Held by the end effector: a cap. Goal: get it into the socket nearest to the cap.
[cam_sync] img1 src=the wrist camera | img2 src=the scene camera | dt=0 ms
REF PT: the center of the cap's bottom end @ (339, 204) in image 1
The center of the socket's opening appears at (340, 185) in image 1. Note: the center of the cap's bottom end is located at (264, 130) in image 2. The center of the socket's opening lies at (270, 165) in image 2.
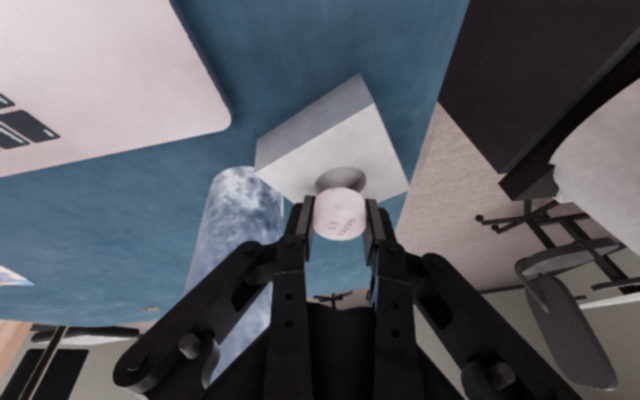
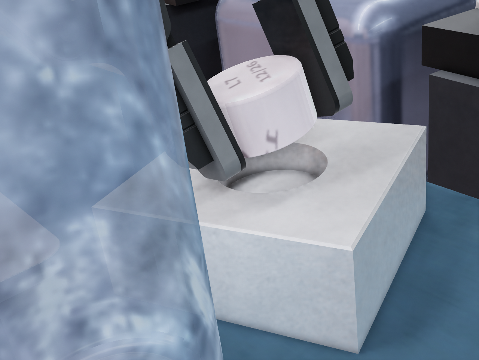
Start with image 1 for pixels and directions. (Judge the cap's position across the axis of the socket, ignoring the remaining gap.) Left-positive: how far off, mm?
3 mm
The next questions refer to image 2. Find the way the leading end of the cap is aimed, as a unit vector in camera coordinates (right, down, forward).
[0.32, 0.83, 0.45]
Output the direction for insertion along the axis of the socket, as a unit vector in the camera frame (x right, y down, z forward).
[0.13, 0.89, 0.45]
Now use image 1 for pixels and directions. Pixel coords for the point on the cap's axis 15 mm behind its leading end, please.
(339, 223)
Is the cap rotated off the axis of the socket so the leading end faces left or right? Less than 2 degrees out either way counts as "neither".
Right
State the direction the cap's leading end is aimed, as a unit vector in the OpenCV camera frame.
[0.07, -0.75, 0.66]
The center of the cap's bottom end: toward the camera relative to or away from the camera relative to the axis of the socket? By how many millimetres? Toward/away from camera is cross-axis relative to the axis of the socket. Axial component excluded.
Away, 3 mm
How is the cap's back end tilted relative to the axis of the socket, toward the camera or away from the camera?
Toward
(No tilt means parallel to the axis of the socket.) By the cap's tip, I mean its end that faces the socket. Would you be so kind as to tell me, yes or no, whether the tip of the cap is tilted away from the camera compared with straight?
Yes
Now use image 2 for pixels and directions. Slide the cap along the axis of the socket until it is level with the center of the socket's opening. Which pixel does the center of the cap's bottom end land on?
(269, 171)
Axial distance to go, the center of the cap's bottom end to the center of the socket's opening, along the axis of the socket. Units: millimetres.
14 mm
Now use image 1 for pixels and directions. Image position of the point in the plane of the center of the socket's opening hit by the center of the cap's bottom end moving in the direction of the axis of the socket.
(336, 188)
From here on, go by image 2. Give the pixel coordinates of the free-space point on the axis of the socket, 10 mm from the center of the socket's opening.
(267, 136)
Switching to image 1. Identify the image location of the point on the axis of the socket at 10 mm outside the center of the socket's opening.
(342, 197)
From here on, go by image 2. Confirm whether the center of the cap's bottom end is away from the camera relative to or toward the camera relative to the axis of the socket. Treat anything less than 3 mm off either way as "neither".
Toward
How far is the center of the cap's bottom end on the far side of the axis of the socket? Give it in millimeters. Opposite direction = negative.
-4
